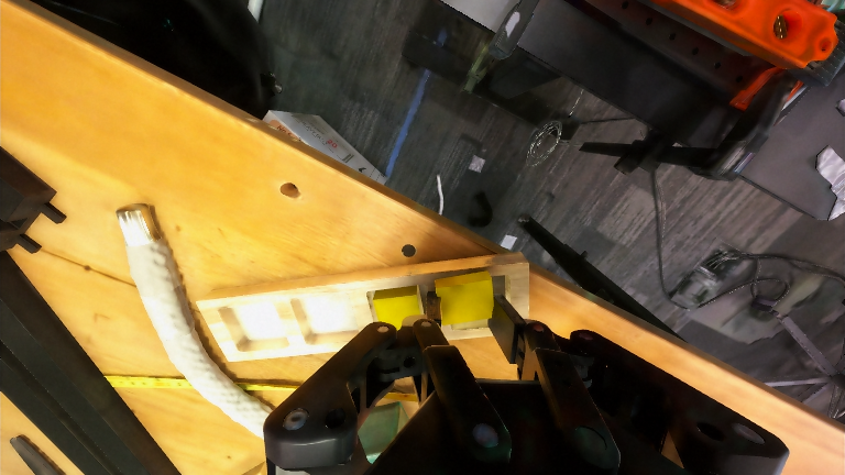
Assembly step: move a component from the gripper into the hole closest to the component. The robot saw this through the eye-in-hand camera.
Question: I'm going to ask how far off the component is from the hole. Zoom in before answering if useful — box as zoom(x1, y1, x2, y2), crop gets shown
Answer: zoom(370, 200, 540, 370)
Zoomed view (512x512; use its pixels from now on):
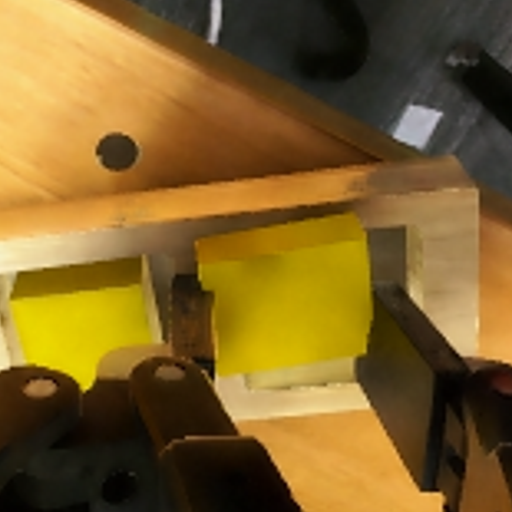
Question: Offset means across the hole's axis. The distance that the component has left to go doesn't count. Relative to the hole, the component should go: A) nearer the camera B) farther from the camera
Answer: B
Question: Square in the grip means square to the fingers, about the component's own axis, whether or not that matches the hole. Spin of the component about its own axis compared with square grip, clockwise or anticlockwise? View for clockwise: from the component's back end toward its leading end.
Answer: anticlockwise
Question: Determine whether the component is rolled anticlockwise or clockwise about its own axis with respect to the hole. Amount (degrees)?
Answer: anticlockwise, 2.7 degrees
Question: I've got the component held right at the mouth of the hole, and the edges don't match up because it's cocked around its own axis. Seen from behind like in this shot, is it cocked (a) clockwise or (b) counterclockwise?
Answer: b
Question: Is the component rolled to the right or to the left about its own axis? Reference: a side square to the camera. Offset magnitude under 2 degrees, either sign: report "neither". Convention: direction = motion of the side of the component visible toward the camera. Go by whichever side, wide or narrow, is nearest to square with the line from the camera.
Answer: right
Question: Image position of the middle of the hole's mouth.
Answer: (328, 311)
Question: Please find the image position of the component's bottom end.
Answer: (281, 281)
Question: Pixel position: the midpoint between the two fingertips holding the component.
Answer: (281, 315)
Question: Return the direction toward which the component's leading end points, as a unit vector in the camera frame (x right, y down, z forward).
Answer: [0.00, -0.34, 0.94]
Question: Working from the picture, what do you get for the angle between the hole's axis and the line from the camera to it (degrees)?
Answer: 36.7 degrees
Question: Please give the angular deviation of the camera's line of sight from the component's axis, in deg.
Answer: 32.9 degrees
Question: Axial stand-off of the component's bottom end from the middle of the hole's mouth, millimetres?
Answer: 3.6 mm
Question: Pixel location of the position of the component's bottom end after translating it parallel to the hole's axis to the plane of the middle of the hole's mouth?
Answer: (279, 271)
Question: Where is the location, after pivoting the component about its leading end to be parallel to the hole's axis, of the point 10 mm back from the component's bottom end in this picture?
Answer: (287, 310)
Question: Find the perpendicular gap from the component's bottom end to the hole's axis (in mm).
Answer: 14.6 mm
